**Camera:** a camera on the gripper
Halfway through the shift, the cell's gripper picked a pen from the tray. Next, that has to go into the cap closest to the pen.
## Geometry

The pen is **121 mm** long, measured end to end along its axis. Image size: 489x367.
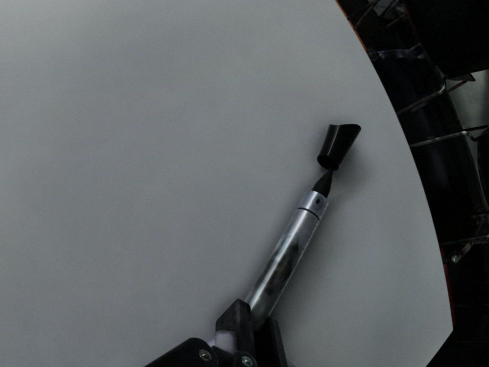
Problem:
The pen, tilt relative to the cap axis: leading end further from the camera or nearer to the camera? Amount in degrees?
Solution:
1° further
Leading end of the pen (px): (331,168)
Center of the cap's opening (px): (327,162)
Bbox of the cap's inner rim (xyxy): [318, 155, 337, 169]
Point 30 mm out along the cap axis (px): (307,199)
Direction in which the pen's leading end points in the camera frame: [0.49, -0.82, 0.31]
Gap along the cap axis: 2.7 mm
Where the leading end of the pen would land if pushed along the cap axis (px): (333,165)
